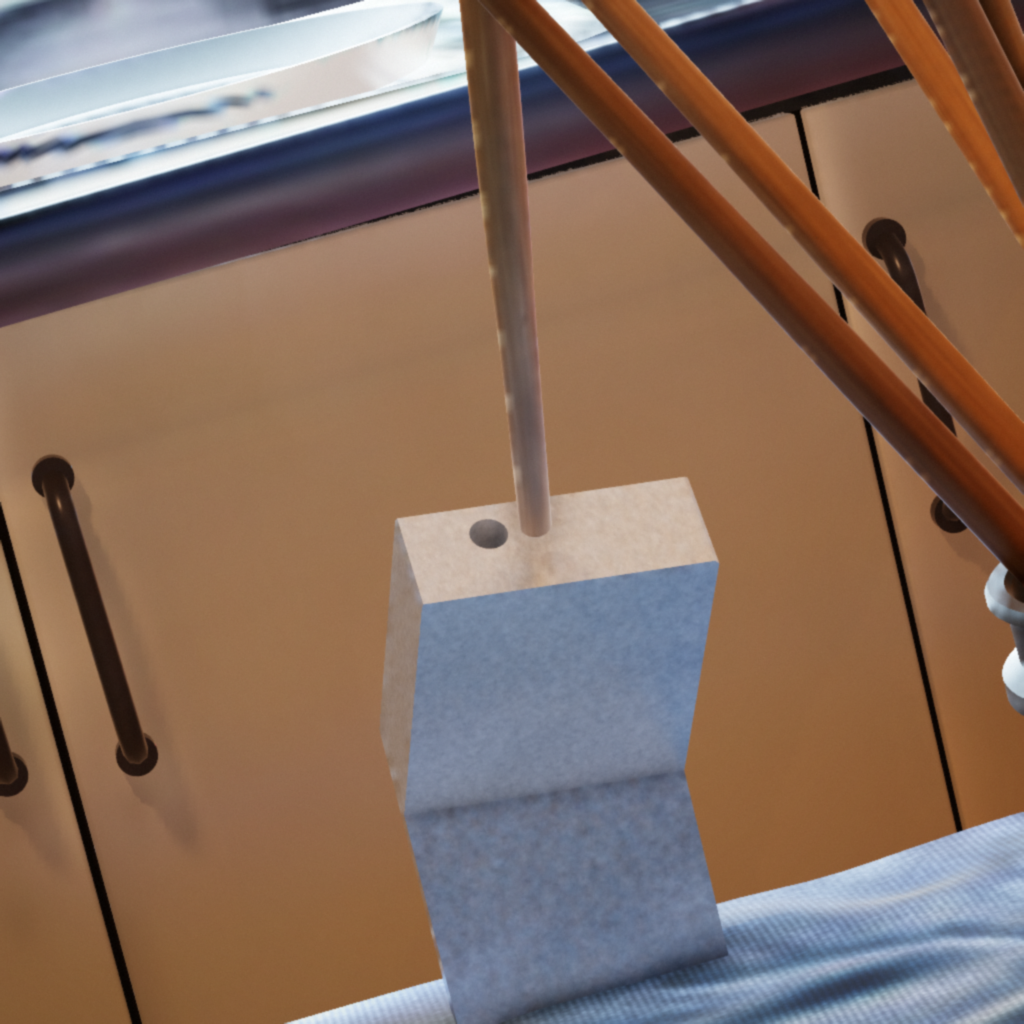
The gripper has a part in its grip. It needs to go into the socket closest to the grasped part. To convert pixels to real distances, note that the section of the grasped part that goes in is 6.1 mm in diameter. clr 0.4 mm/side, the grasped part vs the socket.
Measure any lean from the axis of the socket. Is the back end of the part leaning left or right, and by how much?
Left, 6.9°
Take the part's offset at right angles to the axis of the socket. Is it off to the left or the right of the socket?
right
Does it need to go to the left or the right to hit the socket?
left
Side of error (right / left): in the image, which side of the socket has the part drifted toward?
Right
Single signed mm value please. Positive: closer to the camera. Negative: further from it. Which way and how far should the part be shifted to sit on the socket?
-1
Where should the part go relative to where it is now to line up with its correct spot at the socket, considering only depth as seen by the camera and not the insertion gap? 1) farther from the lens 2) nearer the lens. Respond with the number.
1
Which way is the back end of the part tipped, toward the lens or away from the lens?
Toward the lens
